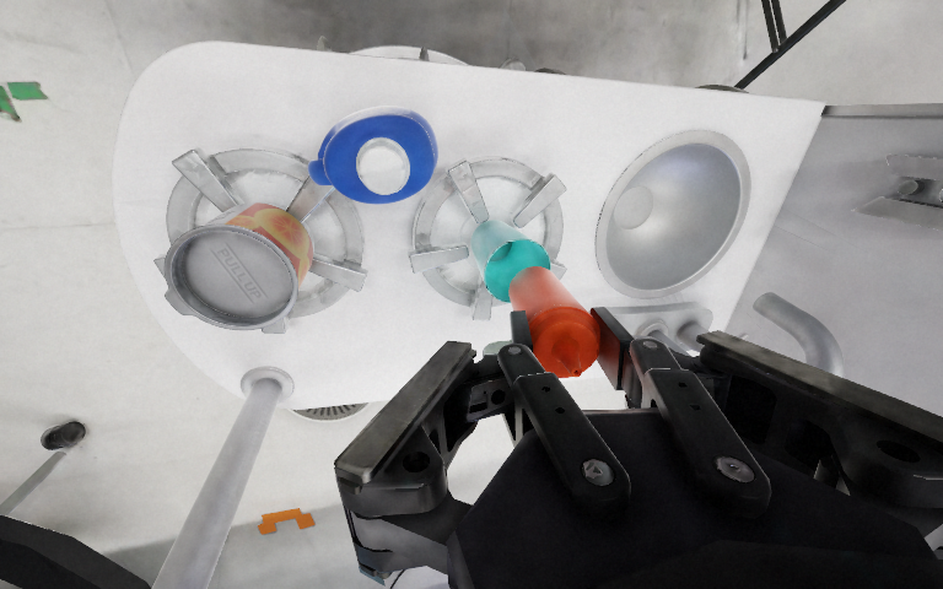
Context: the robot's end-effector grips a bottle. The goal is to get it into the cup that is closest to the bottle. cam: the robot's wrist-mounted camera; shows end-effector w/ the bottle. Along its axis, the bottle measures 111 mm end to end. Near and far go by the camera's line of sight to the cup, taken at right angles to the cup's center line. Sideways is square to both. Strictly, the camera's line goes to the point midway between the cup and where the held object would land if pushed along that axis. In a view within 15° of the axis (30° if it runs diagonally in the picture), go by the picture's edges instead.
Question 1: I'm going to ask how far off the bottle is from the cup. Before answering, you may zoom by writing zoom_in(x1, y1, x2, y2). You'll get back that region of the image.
zoom_in(430, 190, 670, 430)
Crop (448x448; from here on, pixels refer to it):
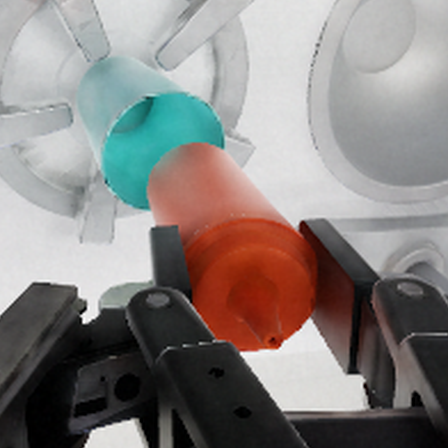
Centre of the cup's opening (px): (163, 154)
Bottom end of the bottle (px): (194, 188)
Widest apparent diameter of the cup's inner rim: 126 px
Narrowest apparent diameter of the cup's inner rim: 107 px
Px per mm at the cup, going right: 2.8
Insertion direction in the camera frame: [-0.21, -0.45, 0.87]
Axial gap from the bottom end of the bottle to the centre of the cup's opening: 7.6 mm
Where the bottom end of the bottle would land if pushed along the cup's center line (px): (187, 180)
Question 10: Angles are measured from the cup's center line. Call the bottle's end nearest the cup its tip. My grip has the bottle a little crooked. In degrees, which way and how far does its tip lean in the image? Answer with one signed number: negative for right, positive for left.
-3.4°
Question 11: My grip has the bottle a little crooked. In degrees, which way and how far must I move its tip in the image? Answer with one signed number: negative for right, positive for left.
3.4°
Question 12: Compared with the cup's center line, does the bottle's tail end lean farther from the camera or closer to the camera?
Closer
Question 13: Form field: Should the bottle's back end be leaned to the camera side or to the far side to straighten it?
The back end should be leaned 16.9° to the far side.
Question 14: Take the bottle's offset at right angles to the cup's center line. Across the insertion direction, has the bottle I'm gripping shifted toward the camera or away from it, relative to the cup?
It has shifted away from the camera.
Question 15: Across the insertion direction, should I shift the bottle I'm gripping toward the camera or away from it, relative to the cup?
I should shift it toward the camera.
